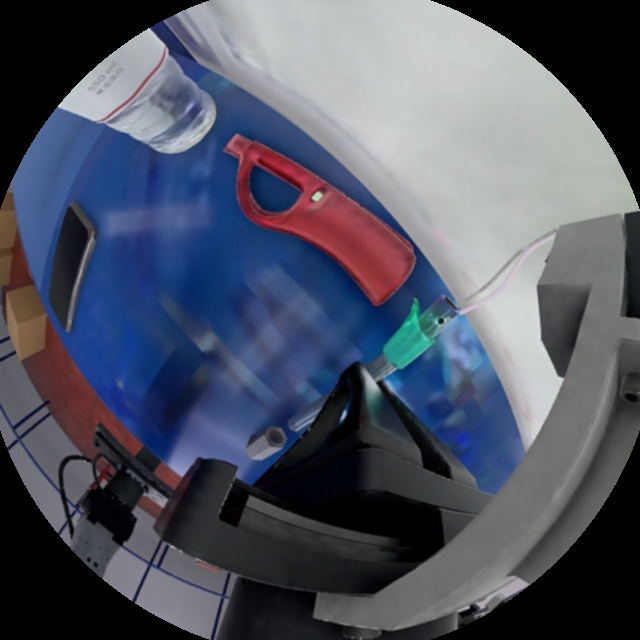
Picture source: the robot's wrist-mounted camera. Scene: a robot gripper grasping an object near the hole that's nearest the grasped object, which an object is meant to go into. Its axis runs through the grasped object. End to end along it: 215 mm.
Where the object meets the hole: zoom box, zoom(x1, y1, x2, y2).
zoom(240, 380, 340, 480)
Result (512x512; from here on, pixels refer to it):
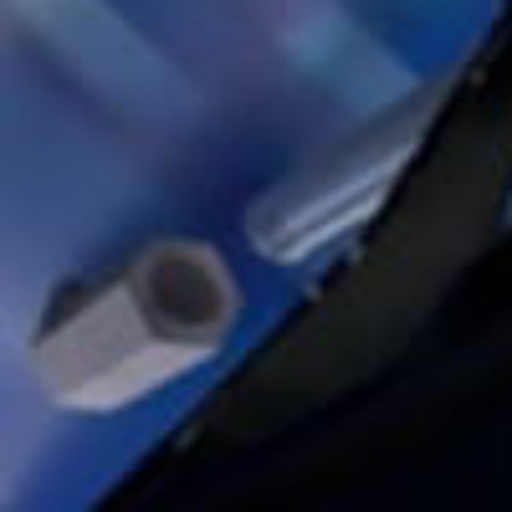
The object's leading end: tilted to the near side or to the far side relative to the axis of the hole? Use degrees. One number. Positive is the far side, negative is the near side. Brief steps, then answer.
Leading end at (271, 233)
30 mm back along its center line: (385, 158)
If it were straight, that would be at (386, 149)
The difference has a component of 6.3 px to the near side
At about 5.85 px/mm, that's 6.3 / 5.85 = 1.1 mm
Its rear end leans asin(1.1 / 30) = 2° that way, so its leading end points to the far side
Final answer: 2
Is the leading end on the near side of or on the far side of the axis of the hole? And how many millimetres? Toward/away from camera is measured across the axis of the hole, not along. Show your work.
Leading end at (271, 233), hole at (184, 292)
Gap along the axis ≈ 21.3 mm
Pushed straight in, it lands at (206, 279)
Its miss has a component of 24.6 px to the far side
Scale that way ≈ 5.37 px/mm
Offset = 24.6 / 5.37 = 4.6 mm
Final answer: 4.6 mm to the far side
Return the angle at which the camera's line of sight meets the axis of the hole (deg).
32
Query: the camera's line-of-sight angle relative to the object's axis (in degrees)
34
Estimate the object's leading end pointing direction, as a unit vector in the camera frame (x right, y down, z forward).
[-0.55, 0.63, 0.55]
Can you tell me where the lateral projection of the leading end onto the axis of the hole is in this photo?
(249, 247)
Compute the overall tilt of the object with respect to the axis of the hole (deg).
3
